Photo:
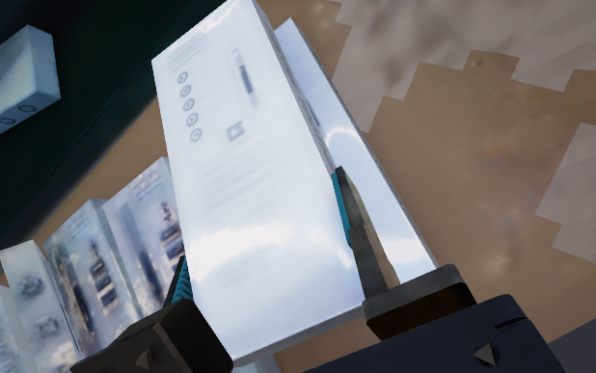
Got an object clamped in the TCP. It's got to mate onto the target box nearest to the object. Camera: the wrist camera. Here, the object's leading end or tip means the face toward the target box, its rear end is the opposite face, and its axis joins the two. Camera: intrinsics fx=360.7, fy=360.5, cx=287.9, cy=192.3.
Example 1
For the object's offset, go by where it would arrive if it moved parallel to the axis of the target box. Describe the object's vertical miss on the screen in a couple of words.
Too far down

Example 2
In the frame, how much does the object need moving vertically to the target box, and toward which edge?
5.5 mm, toward the top edge

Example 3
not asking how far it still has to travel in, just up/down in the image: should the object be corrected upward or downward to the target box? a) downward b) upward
b

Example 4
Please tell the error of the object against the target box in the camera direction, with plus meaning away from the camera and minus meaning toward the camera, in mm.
+13.0 mm

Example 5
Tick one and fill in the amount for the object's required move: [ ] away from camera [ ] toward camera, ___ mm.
Toward camera, 13.0 mm

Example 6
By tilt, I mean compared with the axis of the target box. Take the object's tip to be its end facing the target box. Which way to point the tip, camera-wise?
Away from the camera.

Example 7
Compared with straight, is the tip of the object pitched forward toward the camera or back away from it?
The tip is pitched forward toward the camera.

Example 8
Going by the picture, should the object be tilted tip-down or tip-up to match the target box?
tip-up

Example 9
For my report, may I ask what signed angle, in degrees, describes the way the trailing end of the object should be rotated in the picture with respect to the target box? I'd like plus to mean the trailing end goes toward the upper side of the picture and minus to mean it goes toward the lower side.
-13.9°
